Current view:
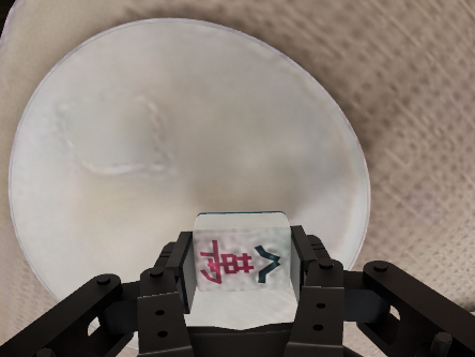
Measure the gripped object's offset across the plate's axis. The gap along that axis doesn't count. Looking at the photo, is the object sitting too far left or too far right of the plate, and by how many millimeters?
Too far right, 36 mm

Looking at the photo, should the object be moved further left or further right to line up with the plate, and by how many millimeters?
Further left, 36 mm

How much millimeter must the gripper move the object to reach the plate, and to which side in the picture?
36 mm to the left

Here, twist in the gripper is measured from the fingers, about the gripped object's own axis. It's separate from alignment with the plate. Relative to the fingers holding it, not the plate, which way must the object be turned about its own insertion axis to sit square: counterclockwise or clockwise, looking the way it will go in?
Counterclockwise

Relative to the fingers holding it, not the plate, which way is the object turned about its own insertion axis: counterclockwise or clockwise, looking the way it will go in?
Clockwise

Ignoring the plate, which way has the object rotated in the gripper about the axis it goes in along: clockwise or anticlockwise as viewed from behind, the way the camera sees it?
clockwise

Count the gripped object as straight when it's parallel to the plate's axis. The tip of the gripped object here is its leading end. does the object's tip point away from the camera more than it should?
yes
